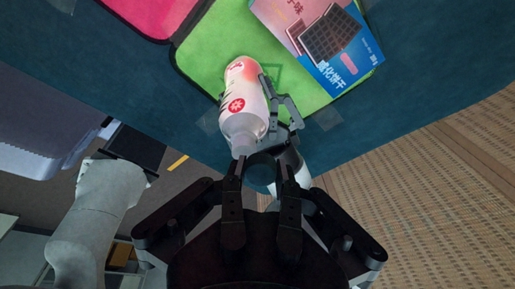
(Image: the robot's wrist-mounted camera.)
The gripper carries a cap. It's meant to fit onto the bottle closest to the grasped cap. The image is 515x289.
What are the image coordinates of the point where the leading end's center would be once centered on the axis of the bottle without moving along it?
(244, 164)
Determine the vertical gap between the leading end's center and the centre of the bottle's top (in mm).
14.1
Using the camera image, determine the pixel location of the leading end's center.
(260, 164)
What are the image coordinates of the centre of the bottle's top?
(244, 154)
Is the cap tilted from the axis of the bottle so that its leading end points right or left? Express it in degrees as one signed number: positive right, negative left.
+5
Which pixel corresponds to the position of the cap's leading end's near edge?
(261, 151)
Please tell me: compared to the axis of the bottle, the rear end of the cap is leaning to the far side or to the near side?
near side
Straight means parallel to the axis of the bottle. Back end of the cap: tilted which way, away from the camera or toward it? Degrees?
Toward the camera, 14°
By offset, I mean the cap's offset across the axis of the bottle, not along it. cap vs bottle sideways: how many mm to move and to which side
17.2 mm, left
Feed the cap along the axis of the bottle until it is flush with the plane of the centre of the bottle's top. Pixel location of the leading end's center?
(260, 154)
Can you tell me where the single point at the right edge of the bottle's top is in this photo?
(256, 153)
